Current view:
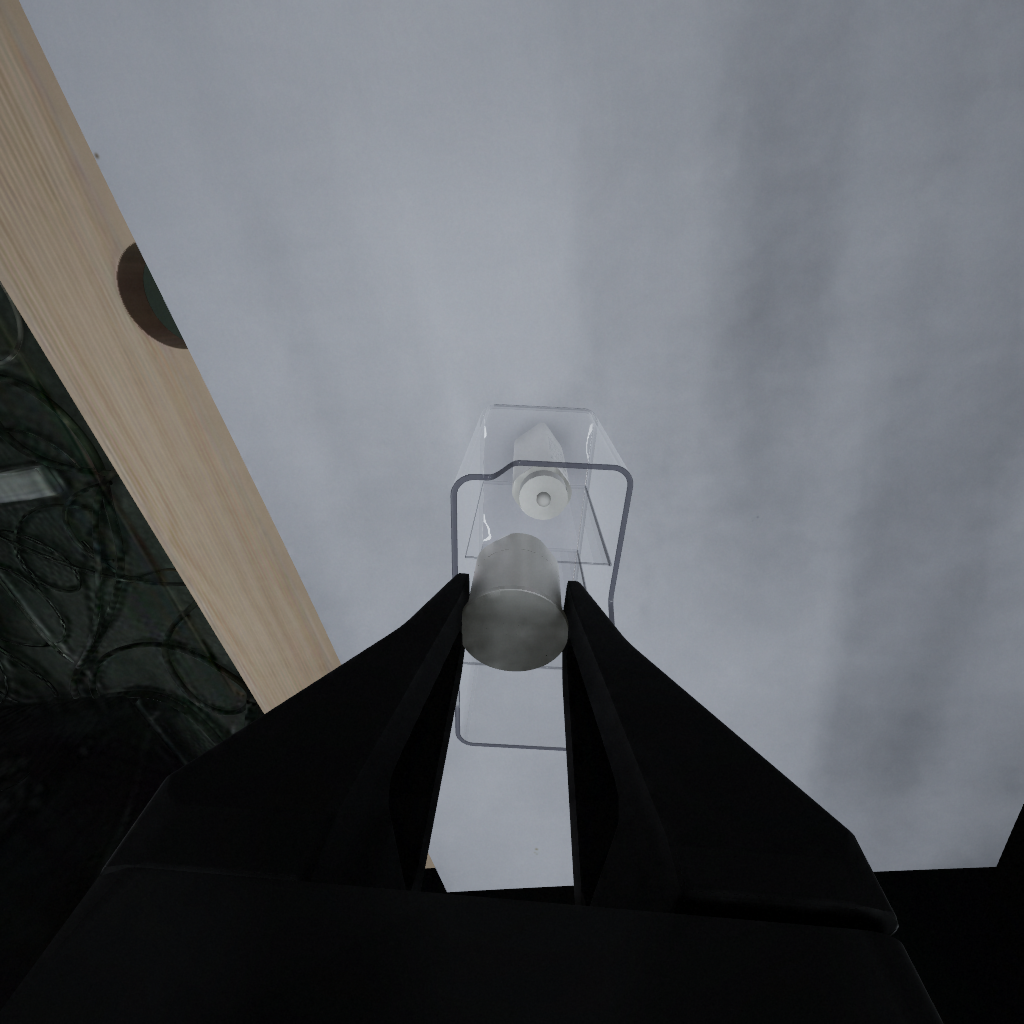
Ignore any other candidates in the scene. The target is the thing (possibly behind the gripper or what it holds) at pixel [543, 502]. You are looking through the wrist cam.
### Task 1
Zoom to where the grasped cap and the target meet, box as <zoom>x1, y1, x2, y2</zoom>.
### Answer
<zoom>410, 470, 610, 670</zoom>
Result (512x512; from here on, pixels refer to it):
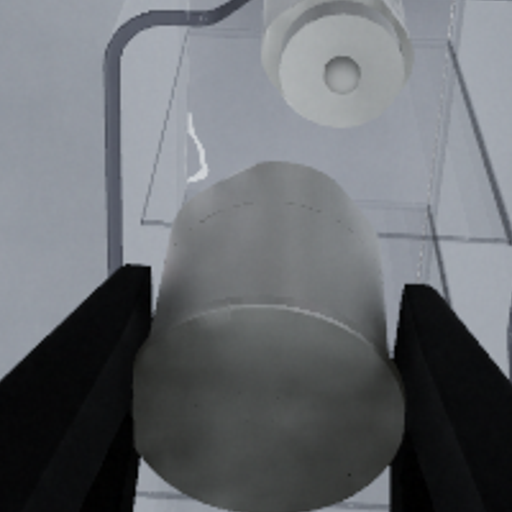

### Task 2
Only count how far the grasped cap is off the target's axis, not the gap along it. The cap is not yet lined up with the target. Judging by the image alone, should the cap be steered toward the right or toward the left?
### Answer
Toward the right

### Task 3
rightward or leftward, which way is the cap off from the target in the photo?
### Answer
leftward

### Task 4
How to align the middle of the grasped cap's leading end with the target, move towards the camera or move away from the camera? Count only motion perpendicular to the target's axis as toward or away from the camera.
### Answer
away

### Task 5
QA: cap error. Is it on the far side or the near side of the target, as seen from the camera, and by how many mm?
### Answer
Near side, 0.7 mm

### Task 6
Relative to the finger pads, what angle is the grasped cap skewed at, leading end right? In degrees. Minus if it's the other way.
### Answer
0

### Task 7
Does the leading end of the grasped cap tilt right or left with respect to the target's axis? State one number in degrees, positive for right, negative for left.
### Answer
1

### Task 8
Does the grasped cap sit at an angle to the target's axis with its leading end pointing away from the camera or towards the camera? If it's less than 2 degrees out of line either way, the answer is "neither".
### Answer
towards

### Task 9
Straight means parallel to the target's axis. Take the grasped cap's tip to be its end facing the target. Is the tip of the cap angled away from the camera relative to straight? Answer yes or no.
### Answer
no

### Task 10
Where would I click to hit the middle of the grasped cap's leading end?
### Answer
[274, 251]

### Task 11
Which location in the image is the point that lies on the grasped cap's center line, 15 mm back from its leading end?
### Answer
[269, 338]

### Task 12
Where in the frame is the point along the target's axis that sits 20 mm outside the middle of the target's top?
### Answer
[346, 146]

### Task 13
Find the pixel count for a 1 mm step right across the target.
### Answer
6.7

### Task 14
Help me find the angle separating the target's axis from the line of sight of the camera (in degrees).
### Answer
25

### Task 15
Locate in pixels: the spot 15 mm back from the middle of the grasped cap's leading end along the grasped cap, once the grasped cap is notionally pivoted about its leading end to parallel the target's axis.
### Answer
[271, 332]

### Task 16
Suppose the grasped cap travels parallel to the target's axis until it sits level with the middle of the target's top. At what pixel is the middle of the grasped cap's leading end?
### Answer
[281, 80]
